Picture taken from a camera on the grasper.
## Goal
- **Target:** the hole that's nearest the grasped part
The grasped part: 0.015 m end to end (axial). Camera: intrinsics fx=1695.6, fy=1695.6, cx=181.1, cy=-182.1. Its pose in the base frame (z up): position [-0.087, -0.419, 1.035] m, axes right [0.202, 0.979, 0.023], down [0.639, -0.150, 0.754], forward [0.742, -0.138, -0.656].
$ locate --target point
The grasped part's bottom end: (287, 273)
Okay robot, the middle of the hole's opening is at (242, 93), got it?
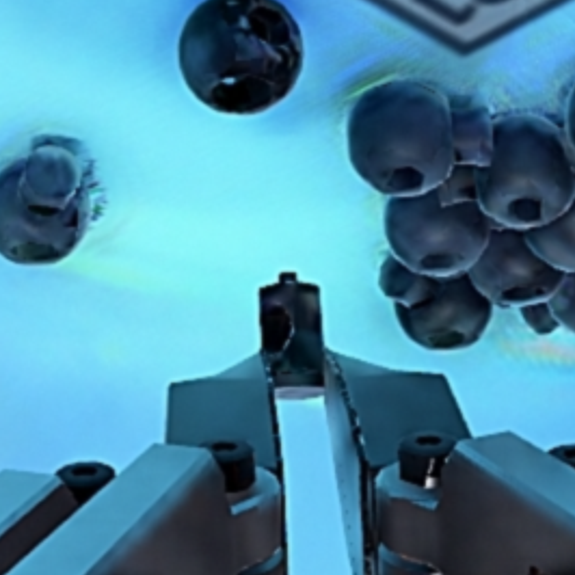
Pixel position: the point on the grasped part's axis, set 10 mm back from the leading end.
(292, 350)
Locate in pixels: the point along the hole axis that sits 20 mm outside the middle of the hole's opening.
(249, 222)
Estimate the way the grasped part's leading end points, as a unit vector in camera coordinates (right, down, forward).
[-0.03, -0.87, 0.49]
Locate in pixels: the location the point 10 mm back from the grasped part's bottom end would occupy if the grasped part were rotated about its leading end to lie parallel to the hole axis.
(292, 345)
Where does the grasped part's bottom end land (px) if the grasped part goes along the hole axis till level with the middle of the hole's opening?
(276, 105)
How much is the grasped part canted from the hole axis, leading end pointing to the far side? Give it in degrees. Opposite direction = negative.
-12
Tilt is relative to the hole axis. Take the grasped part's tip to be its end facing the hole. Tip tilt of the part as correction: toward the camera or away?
As correction, the tip should be tilted 12° away from the camera.
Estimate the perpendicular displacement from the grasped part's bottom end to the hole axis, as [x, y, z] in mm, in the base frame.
[-4.2, -4.1, 0.0]
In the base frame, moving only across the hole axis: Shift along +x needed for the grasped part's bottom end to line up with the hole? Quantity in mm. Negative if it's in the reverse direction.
-4.2
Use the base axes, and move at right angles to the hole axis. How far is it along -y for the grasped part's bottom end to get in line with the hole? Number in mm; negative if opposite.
+4.1
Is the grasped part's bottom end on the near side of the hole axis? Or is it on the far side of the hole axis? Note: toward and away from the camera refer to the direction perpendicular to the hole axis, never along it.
far side
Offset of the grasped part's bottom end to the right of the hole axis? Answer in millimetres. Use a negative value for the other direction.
+4.7
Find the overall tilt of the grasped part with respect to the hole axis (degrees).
12
